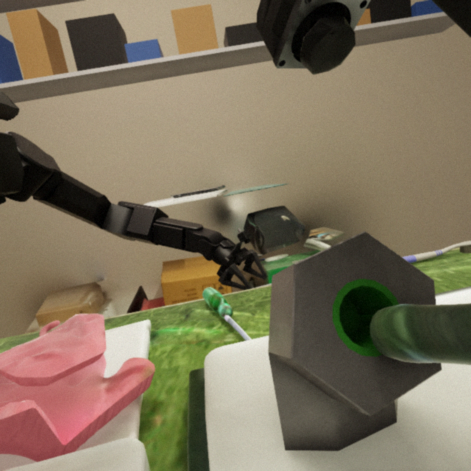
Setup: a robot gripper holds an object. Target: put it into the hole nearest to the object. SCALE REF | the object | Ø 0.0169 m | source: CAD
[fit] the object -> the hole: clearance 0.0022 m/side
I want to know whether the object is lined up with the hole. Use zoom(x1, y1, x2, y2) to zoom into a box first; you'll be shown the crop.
zoom(281, 260, 471, 450)
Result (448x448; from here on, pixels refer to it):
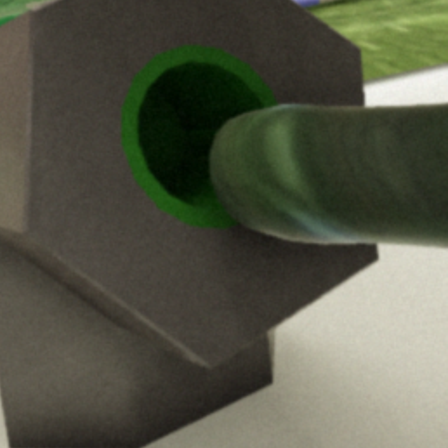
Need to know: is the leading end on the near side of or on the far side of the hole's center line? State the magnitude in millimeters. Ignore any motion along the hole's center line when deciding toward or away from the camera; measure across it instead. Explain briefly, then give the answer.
Leading end at [244, 171], hole at [205, 134]
Gap along the axis ≈ 6.7 mm
Pushed straight in, it lands at [217, 170]
Its miss has a component of 8.0 px to the far side
Scale that way ≈ 6.22 px/mm
Offset = 8.0 / 6.22 = 1.3 mm
Answer: 1.3 mm to the far side
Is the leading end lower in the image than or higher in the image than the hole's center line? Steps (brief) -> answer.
Leading end at [244, 171], hole at [205, 134]
Gap along the axis ≈ 6.7 mm
Pushed straight in, it lands at [217, 170]
Its miss has a component of 37.0 px toward the bottom of the picture
Scale that way ≈ 7.03 px/mm
Offset = 37.0 / 7.03 = 5.3 mm
Answer: lower
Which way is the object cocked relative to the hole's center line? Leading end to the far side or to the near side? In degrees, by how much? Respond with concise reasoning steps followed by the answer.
Leading end at [244, 171]
20 mm back along its center line: [371, 173]
If it were straight, that would be at [348, 174]
The difference has a component of 25.0 px to the far side
At about 7.75 px/mm, that's 25.0 / 7.75 = 3.2 mm
Its tail end leans asin(3.2 / 20) = 9° that way, so its leading end points to the near side
Answer: 9° to the near side
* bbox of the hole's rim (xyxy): [137, 62, 272, 209]
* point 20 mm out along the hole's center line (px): [292, 129]
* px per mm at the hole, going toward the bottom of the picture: 7.0
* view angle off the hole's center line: 31°
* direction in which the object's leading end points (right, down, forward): [-0.32, 0.26, 0.91]
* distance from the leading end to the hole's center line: 5.4 mm
